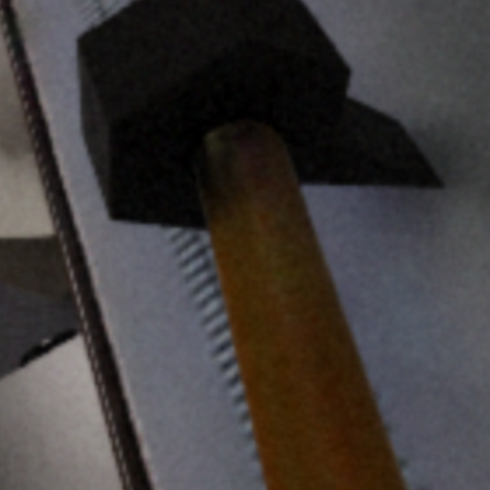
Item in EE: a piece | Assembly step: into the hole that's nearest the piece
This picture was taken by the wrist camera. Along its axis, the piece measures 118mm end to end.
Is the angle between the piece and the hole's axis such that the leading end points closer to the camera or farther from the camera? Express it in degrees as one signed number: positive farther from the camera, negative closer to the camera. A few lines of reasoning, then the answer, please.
If it were straight, the piece would be seen about 54° from end-on
It's seen about 39° from end-on
Its back end leans 54 - 39 = 15° closer to the camera, so its leading end points farther from the camera
Answer: 15
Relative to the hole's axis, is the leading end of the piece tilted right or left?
right
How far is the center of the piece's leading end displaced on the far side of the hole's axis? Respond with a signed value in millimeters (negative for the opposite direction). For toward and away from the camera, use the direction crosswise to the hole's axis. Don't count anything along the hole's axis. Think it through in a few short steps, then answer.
Leading end at [238, 152], hole at [231, 148]
Gap along the axis ≈ 4.1 mm
Pushed straight in, it lands at [226, 128]
Its miss has a component of 19.9 px closer to the camera
Scale that way ≈ 4.63 px/mm
Offset = 19.9 / 4.63 = 4.3 mm
Answer: -4.3
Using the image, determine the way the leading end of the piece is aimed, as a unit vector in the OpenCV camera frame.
[-0.16, -0.52, 0.84]
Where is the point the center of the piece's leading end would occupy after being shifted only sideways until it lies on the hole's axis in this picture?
[242, 171]
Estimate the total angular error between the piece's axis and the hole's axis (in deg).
17
